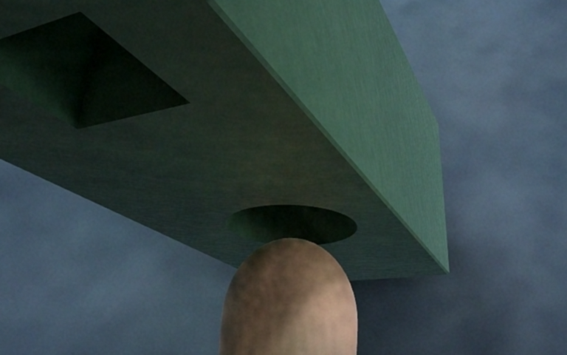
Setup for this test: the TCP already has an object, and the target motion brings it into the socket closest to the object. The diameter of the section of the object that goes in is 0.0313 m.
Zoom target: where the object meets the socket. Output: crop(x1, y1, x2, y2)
crop(160, 95, 420, 355)
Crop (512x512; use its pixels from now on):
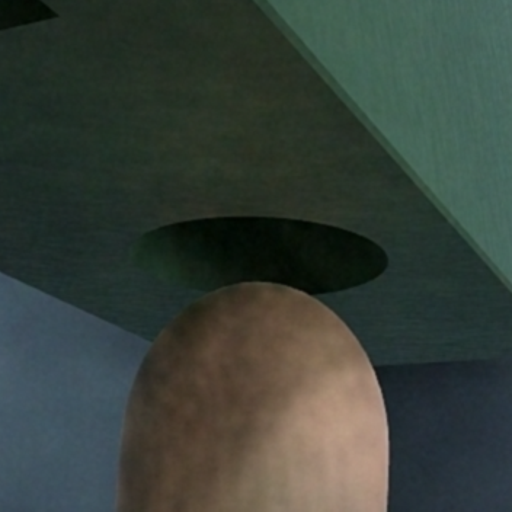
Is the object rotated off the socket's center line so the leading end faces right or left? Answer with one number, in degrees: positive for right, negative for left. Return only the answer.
1
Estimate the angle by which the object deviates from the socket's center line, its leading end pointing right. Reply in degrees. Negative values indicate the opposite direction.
1
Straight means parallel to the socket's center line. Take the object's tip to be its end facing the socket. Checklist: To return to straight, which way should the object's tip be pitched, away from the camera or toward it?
The tip should be pitched 4° away from the camera.
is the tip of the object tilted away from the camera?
no
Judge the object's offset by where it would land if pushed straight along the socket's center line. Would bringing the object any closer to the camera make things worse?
Yes
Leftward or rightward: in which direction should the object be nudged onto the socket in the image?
Leftward
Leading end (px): [263, 284]
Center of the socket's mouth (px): [258, 261]
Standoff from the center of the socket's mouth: 4.1 mm
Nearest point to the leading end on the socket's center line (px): [257, 292]
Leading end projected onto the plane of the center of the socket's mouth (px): [264, 252]
